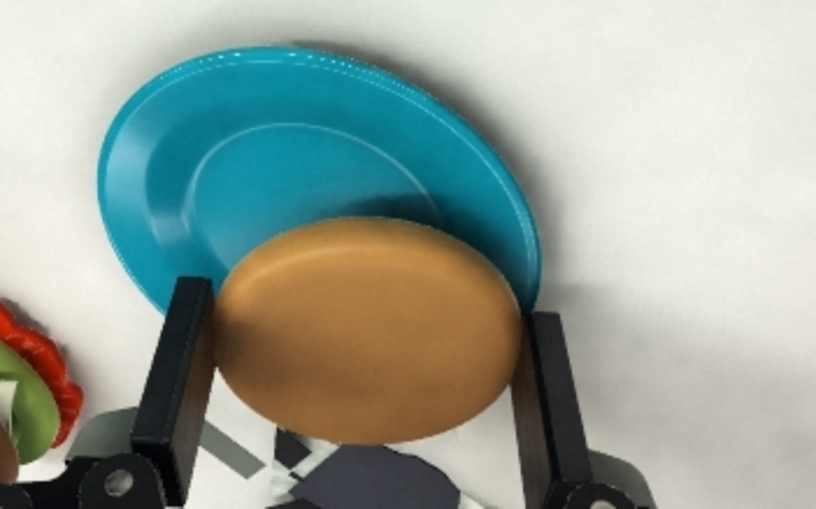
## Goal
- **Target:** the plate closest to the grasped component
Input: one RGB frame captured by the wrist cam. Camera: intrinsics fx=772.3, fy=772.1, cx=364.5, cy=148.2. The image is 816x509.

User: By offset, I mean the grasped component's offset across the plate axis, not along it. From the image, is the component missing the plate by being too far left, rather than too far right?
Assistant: No
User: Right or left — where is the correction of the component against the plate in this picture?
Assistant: Left
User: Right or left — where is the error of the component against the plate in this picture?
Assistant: Right
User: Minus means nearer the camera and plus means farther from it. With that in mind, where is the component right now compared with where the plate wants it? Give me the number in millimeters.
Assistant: +6.8 mm
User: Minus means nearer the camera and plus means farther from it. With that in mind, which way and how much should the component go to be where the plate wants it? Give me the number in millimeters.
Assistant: -6.8 mm
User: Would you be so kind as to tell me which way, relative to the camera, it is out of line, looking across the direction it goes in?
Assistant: Away from the camera
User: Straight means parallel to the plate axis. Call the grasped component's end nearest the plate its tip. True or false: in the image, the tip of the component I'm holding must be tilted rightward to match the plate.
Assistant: True
